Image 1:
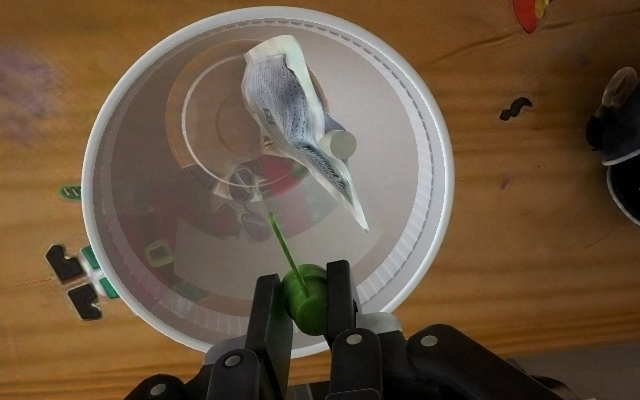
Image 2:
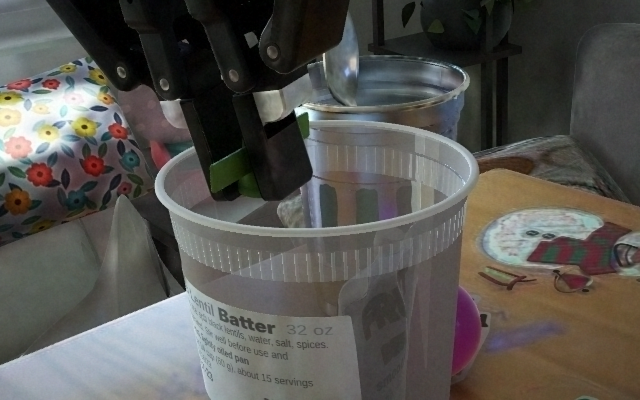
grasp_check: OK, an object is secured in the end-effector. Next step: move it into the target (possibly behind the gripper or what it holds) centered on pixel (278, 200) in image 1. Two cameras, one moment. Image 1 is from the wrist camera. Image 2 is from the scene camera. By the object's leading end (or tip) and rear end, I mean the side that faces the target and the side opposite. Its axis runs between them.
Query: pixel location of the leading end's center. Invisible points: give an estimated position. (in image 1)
[307, 289]

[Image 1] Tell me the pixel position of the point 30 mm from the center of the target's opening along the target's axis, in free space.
[290, 233]

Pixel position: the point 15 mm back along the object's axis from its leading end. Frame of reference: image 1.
[314, 309]

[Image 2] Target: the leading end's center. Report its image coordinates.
[265, 189]

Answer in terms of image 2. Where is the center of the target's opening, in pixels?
[316, 169]

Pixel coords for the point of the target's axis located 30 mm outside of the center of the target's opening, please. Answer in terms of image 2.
[311, 89]

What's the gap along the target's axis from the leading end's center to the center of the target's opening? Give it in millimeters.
2.8 mm

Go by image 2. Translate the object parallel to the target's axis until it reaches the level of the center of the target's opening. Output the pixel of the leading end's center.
[265, 197]

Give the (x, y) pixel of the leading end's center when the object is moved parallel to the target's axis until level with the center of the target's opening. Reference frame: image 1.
[305, 285]

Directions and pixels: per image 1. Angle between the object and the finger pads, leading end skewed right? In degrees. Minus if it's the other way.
-12

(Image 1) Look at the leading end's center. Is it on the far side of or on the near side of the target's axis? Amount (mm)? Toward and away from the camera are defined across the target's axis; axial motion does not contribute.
far side, 31.1 mm

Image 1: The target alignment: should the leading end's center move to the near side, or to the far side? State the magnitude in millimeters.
near side, 31.1 mm
